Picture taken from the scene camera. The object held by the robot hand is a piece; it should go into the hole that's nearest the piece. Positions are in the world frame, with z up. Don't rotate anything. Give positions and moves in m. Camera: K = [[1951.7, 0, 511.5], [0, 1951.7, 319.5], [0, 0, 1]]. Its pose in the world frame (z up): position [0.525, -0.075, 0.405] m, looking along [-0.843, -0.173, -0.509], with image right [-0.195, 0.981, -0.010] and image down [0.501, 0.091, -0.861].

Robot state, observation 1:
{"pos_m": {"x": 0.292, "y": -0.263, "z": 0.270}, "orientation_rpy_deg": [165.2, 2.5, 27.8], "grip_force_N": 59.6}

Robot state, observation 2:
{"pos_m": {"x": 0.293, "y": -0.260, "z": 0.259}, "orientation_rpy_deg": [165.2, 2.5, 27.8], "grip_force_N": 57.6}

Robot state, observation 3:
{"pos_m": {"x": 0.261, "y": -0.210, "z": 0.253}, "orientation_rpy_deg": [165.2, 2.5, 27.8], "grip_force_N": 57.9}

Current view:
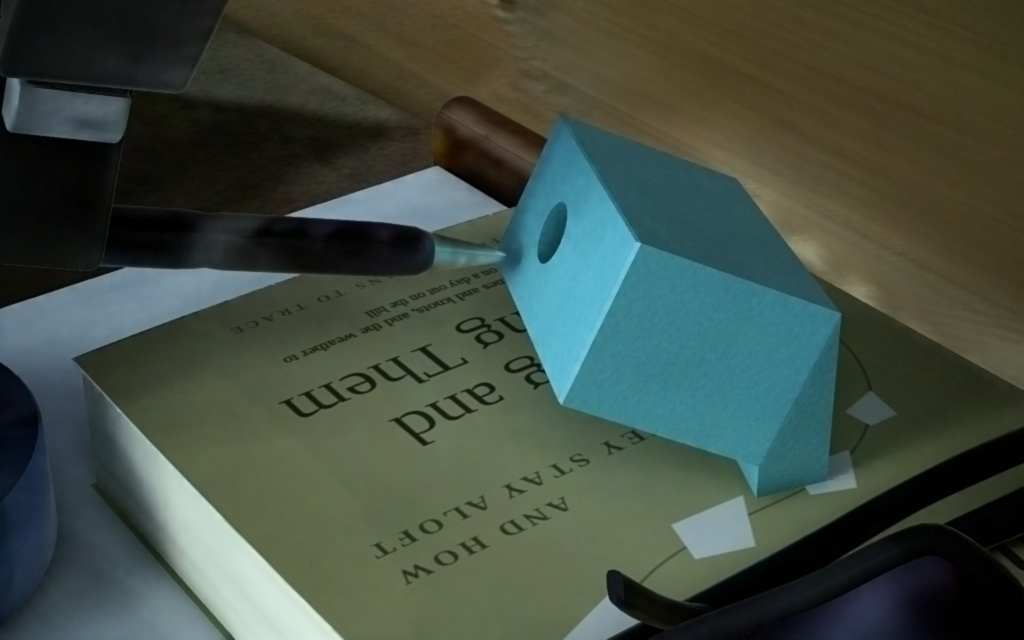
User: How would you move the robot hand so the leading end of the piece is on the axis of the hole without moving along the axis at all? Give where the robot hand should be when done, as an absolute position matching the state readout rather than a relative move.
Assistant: {"x": 0.266, "y": -0.203, "z": 0.262}
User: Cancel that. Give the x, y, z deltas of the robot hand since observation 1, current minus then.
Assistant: {"x": -0.031, "y": 0.053, "z": -0.017}
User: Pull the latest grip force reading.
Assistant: 57.9 N
